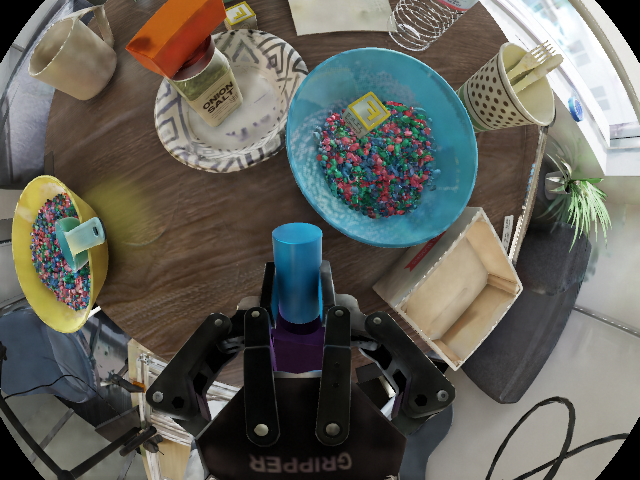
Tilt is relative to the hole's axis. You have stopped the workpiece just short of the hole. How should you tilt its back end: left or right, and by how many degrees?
Right, 9°
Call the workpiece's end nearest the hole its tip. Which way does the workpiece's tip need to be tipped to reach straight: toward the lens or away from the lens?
Toward the lens, by 5°.
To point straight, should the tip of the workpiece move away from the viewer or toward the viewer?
toward
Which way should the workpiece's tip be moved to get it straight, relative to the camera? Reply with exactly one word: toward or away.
toward
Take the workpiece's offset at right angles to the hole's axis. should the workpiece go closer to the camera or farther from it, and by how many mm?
farther from the camera, 6.8 mm
